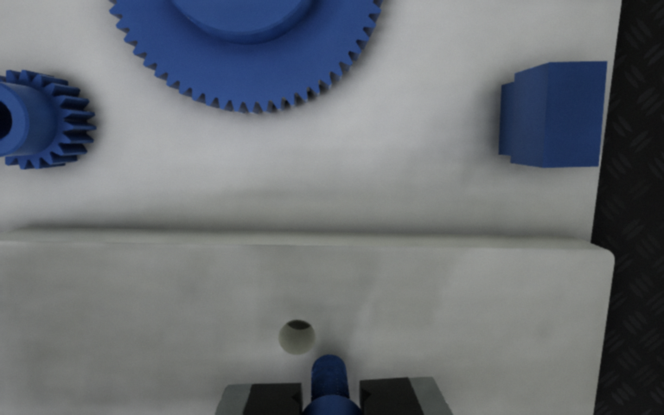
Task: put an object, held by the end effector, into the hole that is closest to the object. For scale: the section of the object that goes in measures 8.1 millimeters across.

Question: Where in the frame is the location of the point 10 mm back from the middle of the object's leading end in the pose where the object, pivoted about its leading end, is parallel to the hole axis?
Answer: (329, 394)
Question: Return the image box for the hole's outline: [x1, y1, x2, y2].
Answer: [279, 320, 315, 354]
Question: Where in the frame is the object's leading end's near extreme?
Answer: (329, 353)
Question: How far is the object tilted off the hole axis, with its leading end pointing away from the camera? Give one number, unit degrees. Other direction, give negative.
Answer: 1
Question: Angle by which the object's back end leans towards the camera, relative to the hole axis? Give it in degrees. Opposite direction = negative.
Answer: 1
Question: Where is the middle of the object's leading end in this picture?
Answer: (328, 369)
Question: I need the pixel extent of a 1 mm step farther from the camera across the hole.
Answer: 3.8
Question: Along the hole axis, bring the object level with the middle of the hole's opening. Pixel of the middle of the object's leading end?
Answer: (328, 362)
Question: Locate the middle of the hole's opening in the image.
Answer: (297, 337)
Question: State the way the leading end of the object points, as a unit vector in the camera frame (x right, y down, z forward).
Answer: [-0.04, -0.16, 0.99]
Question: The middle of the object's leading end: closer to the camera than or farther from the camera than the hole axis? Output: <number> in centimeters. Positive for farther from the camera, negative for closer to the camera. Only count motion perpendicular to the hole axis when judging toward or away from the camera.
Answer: 0.6
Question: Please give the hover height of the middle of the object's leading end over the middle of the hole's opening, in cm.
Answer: 0.3
